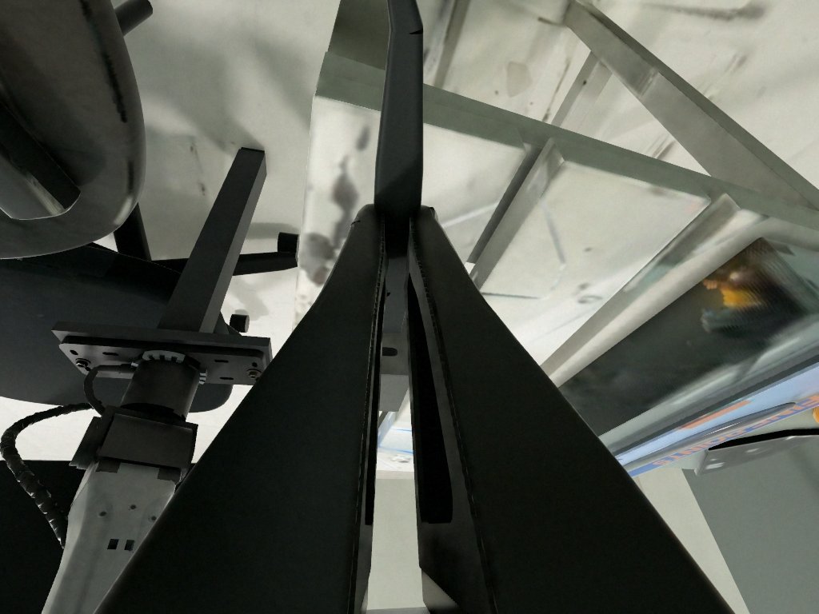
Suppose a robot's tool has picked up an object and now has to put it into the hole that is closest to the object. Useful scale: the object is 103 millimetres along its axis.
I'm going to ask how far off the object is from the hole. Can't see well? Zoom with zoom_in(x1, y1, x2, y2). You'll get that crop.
zoom_in(320, 240, 470, 390)
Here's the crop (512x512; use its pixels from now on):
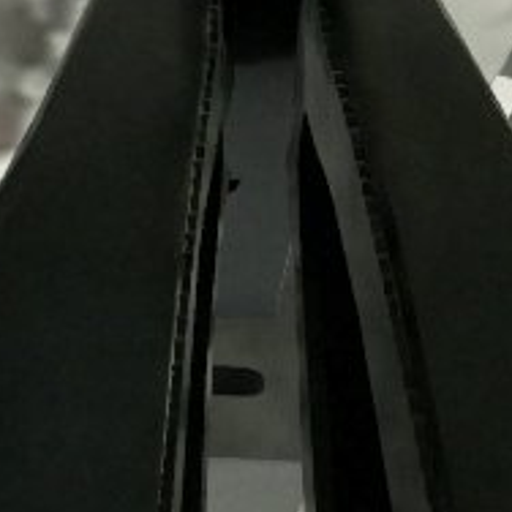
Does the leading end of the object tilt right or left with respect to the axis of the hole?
right
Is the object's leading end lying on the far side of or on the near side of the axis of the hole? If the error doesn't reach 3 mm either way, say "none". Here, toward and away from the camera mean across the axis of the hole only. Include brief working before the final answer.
Leading end at (240, 309), hole at (216, 380)
Gap along the axis ≈ 7.4 mm
Pushed straight in, it lands at (228, 351)
Its miss has a component of 31.1 px to the far side
Scale that way ≈ 8.24 px/mm
Offset = 31.1 / 8.24 = 3.8 mm
=> far side
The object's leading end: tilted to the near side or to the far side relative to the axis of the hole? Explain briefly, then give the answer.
If it were straight, the object would be seen about 37° from end-on
It's seen about 27° from end-on
Its tail end leans 37 - 27 = 10° to the near side, so its leading end points to the far side
=> far side
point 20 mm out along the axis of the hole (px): (250, 258)
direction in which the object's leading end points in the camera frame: [-0.06, 0.51, 0.86]
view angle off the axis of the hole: 34°
